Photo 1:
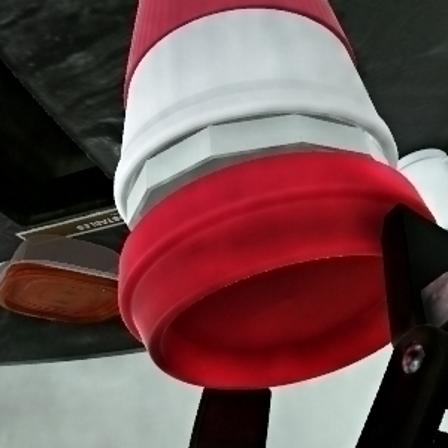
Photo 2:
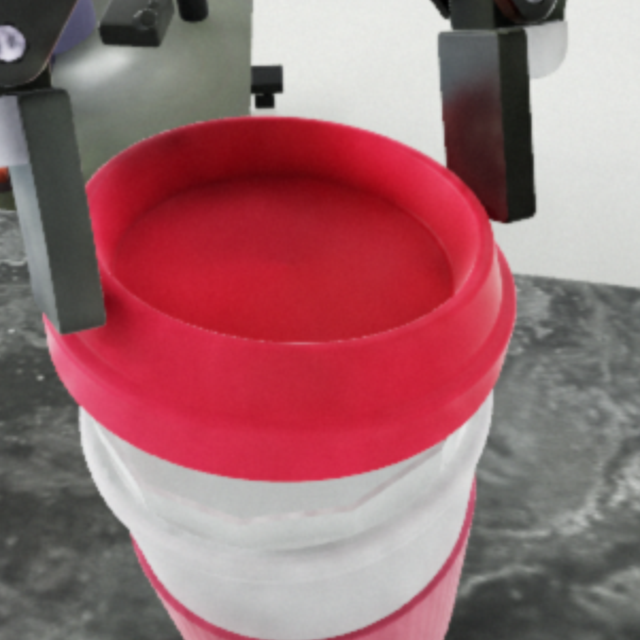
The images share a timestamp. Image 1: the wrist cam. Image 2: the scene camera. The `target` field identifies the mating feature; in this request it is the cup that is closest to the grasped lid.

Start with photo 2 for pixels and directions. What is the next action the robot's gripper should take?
Tilt the grasped lid's rear end 9° left and 8° to the near side, pivoting on its leading end. Then guide it straight on.
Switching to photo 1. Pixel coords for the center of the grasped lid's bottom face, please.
[278, 266]
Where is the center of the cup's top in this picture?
[264, 223]
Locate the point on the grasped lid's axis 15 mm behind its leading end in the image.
[291, 310]
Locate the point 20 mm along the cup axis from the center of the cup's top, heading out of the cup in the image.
[277, 284]
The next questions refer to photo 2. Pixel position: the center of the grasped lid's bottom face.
[284, 308]
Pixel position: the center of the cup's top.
[284, 352]
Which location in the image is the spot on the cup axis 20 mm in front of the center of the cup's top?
[274, 288]
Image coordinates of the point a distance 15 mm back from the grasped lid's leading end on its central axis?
[288, 248]
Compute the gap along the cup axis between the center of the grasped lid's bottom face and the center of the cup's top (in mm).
14.5
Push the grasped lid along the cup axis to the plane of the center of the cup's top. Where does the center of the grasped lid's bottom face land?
[290, 354]
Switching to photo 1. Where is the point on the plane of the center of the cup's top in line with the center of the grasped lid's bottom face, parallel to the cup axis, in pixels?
[269, 222]
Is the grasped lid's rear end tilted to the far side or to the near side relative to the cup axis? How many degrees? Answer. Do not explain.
12° to the near side
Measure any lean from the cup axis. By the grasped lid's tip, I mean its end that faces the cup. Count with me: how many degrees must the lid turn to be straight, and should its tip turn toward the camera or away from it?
12 degrees, toward the camera.
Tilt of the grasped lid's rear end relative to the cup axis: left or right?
Right
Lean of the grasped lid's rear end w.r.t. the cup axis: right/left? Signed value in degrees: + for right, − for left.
+4
